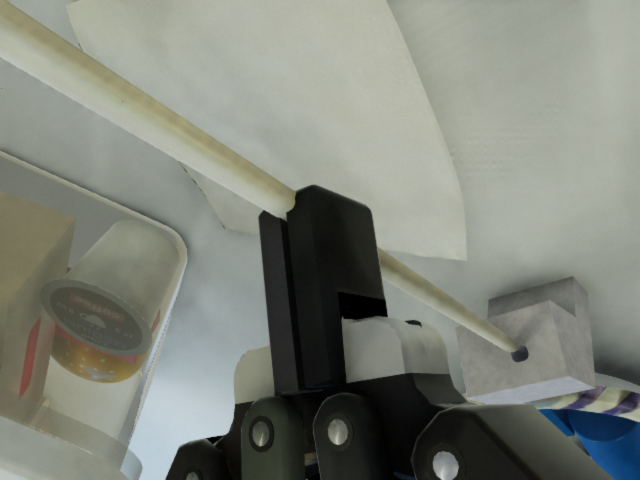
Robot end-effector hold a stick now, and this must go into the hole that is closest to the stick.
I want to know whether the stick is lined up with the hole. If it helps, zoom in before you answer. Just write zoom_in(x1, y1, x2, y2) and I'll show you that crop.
zoom_in(460, 300, 560, 400)
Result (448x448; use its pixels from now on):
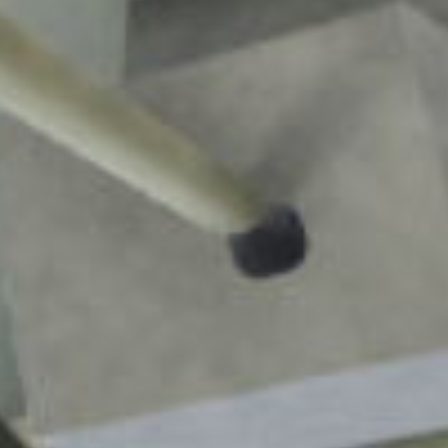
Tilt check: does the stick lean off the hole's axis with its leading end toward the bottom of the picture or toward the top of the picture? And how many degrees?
down, 3 degrees
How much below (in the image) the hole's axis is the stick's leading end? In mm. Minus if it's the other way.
-1.0
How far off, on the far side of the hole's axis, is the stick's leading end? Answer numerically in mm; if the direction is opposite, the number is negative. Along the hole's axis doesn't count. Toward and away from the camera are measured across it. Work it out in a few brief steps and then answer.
Leading end at (240, 213), hole at (267, 240)
Gap along the axis ≈ 0.3 mm
Pushed straight in, it lands at (242, 214)
Its miss has a component of 33.8 px further from the camera
Scale that way ≈ 13.05 px/mm
Offset = 33.8 / 13.05 = 2.6 mm
Answer: 2.6
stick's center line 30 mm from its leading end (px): (69, 106)
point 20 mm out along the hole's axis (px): (147, 186)
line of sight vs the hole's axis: 25 degrees
